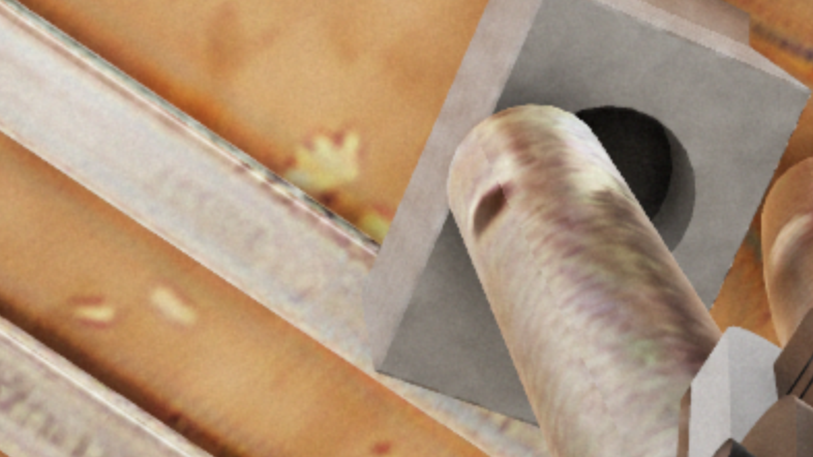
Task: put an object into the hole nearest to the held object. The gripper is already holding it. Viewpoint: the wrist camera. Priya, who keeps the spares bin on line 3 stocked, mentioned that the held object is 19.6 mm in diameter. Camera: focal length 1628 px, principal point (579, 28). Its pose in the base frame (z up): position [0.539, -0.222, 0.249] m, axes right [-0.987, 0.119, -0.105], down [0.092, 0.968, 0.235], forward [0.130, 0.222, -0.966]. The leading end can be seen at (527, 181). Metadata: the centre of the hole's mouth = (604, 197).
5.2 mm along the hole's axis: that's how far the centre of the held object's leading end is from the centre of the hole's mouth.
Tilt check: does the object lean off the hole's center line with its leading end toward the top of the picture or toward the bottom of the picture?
Up

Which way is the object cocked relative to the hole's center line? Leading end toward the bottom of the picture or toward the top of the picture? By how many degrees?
Up, 6 deg

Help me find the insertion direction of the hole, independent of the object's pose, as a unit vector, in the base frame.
[0.30, 0.00, -0.96]

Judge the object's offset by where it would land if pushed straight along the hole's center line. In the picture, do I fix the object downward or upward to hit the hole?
Fix it downward in the picture.

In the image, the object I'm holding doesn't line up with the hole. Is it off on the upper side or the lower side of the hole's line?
upper

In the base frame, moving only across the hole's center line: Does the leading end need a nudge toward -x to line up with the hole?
Yes

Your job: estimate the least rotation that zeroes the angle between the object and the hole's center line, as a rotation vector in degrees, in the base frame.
[5, 1, 2]

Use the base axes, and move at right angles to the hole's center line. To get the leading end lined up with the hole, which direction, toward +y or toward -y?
+y

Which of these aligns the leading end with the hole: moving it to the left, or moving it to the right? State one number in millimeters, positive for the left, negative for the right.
-10.6

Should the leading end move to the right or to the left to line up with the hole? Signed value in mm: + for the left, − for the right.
-10.6

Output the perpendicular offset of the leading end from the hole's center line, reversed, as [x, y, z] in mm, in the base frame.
[-9.5, 5.5, -3.0]

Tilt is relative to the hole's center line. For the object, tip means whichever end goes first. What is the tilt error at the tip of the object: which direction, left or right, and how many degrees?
Left, 2°
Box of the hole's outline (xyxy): [510, 105, 696, 287]
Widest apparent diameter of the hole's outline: 189 px
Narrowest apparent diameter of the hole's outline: 176 px
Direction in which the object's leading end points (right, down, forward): [-0.22, -0.29, 0.93]
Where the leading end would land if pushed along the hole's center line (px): (521, 169)
